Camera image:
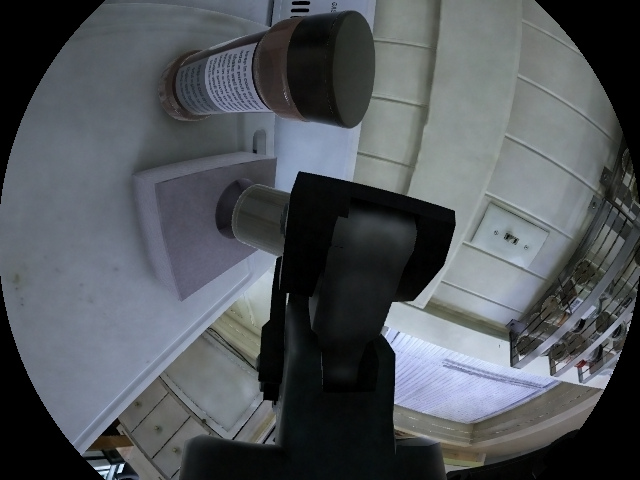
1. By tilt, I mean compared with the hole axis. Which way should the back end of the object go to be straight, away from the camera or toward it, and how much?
Toward the camera, 8.9 degrees.
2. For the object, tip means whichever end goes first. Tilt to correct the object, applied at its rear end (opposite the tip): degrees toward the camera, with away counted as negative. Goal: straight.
8.9°
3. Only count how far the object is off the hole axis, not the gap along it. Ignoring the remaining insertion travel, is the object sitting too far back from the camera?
Yes.
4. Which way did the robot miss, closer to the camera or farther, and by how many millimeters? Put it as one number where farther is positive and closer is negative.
+5.5 mm
